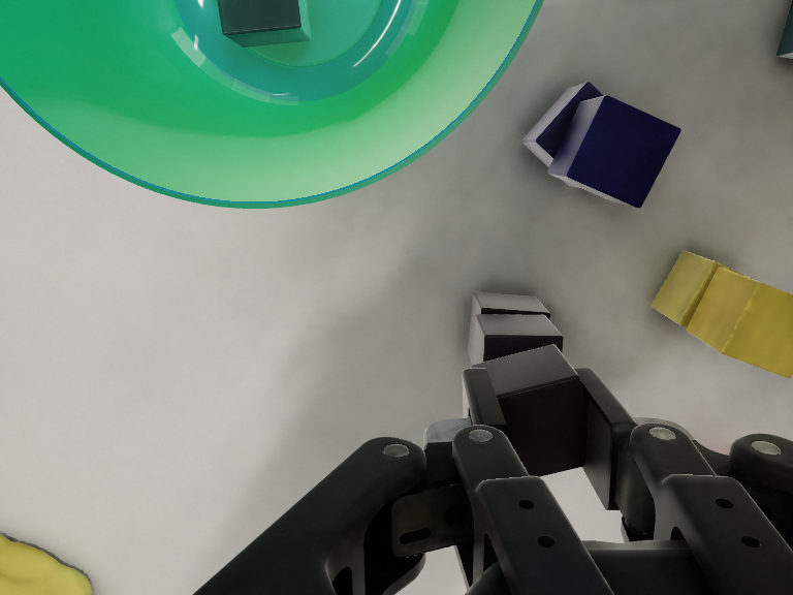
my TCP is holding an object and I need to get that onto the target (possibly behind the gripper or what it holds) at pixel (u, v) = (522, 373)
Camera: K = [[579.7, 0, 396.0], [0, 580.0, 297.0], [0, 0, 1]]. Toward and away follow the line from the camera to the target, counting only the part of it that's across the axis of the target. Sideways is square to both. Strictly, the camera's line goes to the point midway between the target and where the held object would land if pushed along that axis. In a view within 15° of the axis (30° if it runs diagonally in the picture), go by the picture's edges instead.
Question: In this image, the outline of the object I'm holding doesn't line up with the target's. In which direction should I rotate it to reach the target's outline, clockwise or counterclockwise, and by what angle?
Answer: Clockwise, 16.0°.
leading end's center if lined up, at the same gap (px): x=533, y=394
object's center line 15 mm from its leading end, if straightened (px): x=532, y=414
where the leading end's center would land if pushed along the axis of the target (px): x=511, y=371
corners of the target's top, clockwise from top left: x=484, y=335, x=564, y=336, x=558, y=409, x=481, y=408
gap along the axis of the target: 16.9 mm
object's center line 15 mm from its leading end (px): x=532, y=414
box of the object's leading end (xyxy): [470, 342, 572, 440]
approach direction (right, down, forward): [0.01, -0.25, 0.97]

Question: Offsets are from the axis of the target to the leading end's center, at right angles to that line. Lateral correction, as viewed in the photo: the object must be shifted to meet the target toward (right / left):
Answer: Right

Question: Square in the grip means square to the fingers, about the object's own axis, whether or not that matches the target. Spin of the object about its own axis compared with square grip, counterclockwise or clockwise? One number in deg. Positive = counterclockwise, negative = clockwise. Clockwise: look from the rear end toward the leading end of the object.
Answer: +14.8
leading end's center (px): x=521, y=392
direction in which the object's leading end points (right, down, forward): [0.01, -0.24, 0.97]
